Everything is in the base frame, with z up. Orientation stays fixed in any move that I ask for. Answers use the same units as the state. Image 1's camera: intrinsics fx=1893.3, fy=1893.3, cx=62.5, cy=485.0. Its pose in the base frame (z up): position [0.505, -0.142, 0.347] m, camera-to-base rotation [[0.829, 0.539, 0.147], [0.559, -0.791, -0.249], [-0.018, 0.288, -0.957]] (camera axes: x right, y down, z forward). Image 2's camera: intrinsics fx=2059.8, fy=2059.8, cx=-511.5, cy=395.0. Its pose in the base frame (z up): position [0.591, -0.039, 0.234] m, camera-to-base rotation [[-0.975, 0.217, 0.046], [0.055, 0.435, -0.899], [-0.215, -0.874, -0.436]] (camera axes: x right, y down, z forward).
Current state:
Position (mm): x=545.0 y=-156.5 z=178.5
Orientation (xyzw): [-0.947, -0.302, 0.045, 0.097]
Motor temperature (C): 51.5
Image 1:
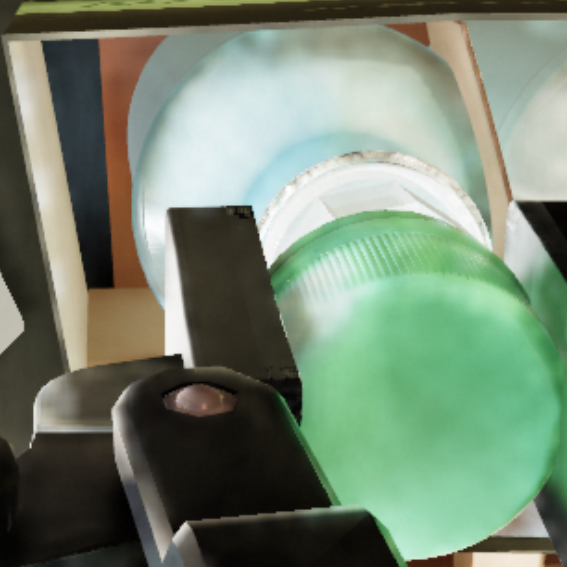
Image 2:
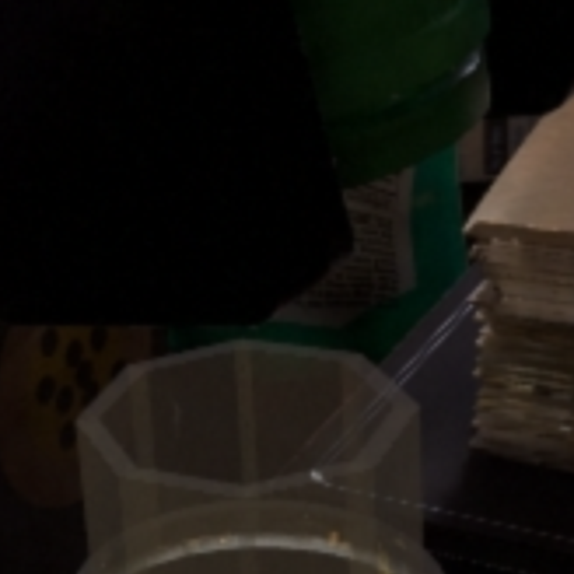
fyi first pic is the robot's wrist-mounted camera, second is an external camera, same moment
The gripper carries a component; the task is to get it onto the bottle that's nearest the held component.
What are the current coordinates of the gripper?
x=545.0 y=-156.5 z=178.5
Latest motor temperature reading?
51.5 C
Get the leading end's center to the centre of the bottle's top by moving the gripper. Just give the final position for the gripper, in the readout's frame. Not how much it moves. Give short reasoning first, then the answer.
Now at x=545.0 y=-156.5 z=178.5
Move by x=3.6 y=2.0 z=-17.6
x: 545.0 + 3.6 = 548.6
y: -156.5 + 2.0 = -154.5
z: 178.5 - 17.6 = 160.9
Final answer: x=548.6 y=-154.5 z=160.9
